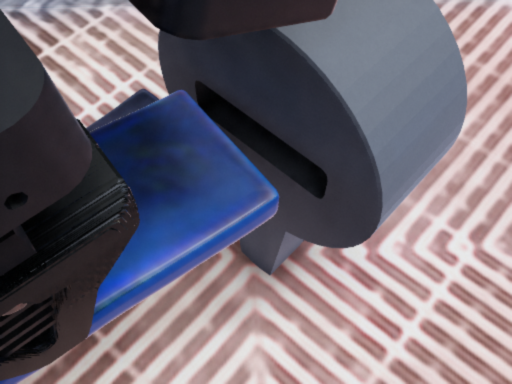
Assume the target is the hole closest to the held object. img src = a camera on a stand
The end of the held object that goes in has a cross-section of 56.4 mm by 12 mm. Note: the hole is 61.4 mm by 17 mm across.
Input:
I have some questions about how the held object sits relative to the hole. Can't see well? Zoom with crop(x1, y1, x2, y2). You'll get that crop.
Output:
crop(120, 0, 390, 270)
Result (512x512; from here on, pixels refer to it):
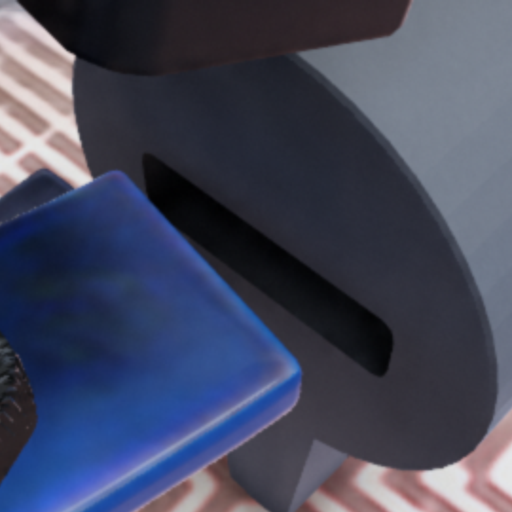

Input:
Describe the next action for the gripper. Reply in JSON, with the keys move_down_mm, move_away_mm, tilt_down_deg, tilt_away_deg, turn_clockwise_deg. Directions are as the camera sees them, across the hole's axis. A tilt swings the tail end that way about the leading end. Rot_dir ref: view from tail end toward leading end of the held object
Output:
{"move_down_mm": 3.8, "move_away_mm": 6.7, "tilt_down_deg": 10, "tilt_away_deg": -3, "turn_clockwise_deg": 0}

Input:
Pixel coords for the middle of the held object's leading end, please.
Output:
(209, 276)

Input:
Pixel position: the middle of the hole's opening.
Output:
(259, 262)

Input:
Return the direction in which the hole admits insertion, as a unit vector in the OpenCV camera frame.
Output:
[0.68, -0.62, 0.40]

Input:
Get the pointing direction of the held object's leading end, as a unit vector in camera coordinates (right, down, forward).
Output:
[0.80, -0.49, 0.35]

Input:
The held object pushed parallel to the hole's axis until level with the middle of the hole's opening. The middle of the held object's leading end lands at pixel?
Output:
(259, 234)
